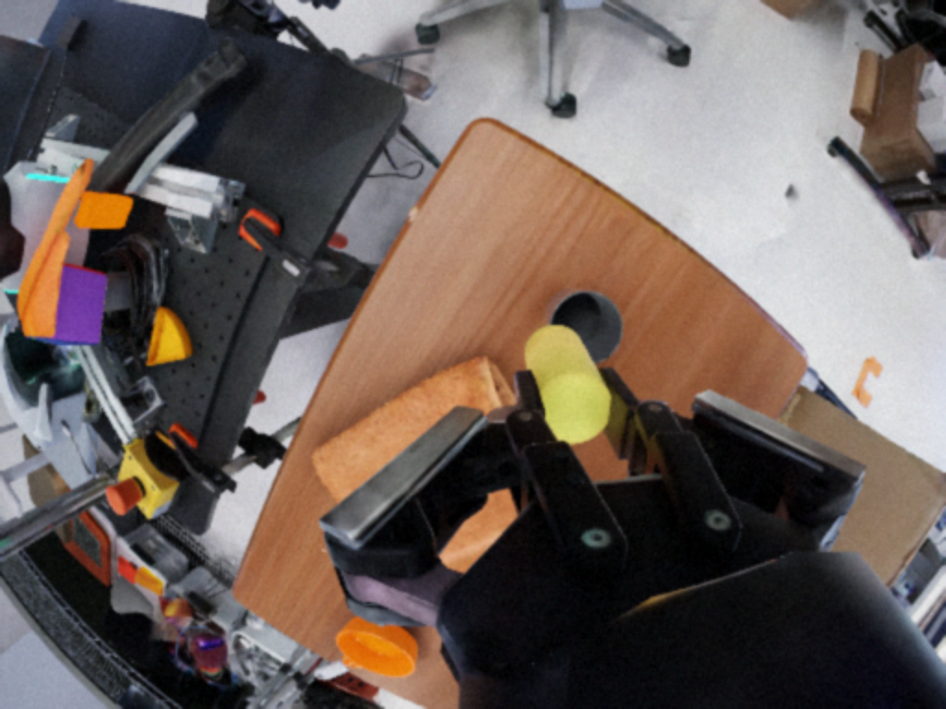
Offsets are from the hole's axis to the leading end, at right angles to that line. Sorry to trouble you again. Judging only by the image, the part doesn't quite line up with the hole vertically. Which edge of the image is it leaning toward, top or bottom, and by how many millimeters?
Bottom, 8 mm

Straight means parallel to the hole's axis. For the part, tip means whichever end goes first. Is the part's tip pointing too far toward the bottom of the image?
No

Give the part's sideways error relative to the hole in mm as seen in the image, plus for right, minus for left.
-21 mm

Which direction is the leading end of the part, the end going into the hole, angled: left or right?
left

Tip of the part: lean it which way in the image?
Right

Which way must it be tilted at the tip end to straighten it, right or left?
right
